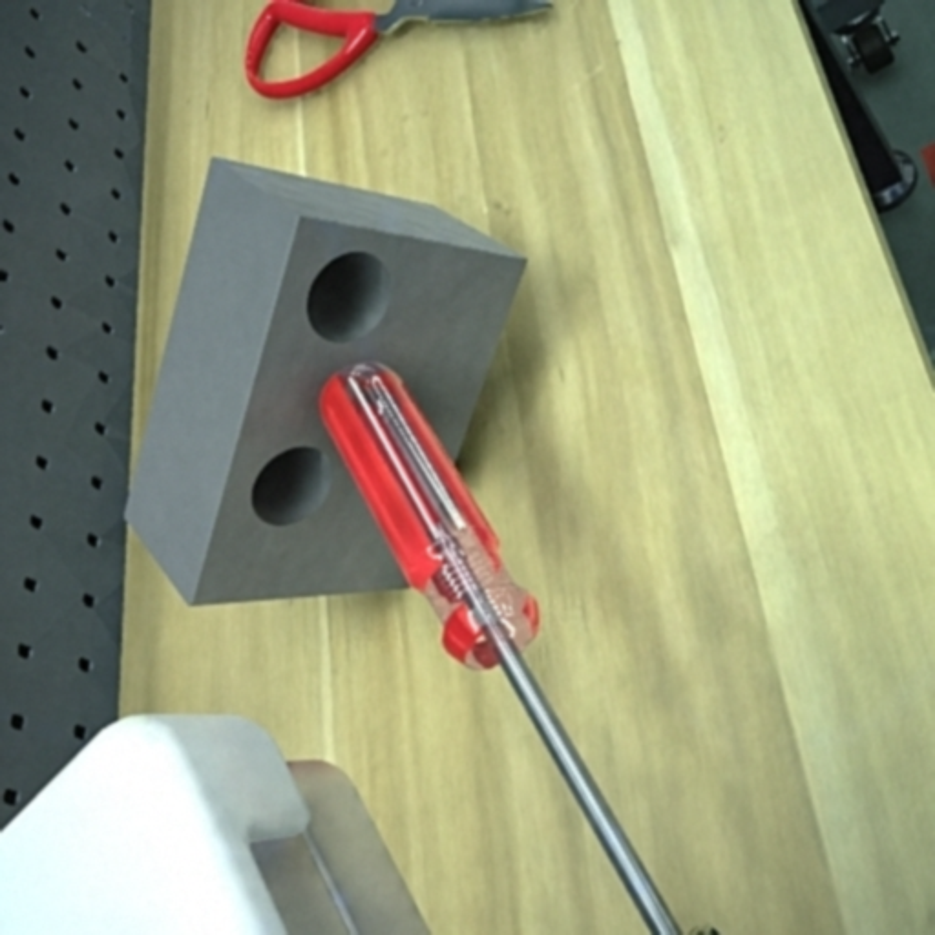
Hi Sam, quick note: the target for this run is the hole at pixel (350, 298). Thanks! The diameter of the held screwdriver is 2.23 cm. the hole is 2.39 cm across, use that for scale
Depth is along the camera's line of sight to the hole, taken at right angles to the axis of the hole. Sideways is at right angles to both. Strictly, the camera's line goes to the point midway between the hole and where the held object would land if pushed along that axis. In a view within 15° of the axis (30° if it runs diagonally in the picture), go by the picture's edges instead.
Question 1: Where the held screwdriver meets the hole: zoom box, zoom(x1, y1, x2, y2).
zoom(60, 190, 620, 750)
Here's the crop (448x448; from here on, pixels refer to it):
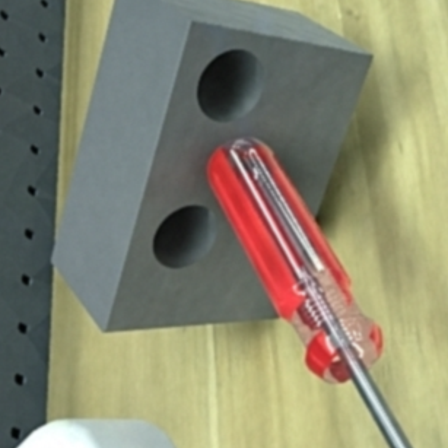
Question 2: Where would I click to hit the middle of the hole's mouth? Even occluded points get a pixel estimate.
(231, 86)
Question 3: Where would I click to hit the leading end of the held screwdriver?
(234, 156)
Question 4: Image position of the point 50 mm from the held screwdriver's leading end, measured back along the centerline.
(298, 268)
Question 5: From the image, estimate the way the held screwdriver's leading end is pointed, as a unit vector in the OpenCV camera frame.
[-0.43, -0.69, 0.59]
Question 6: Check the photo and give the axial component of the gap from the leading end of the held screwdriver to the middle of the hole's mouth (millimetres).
1.9 mm
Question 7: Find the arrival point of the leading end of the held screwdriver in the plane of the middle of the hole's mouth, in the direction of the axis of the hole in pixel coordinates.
(232, 154)
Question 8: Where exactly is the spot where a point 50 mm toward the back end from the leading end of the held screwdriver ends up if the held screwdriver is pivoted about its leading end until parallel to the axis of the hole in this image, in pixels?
(324, 231)
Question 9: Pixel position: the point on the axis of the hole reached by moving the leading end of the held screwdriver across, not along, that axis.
(234, 88)
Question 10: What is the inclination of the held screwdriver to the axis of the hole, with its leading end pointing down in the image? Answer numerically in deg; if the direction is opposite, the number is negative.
-15
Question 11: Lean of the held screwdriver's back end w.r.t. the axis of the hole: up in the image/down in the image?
down
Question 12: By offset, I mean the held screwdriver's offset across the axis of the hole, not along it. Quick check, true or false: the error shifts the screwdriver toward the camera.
False
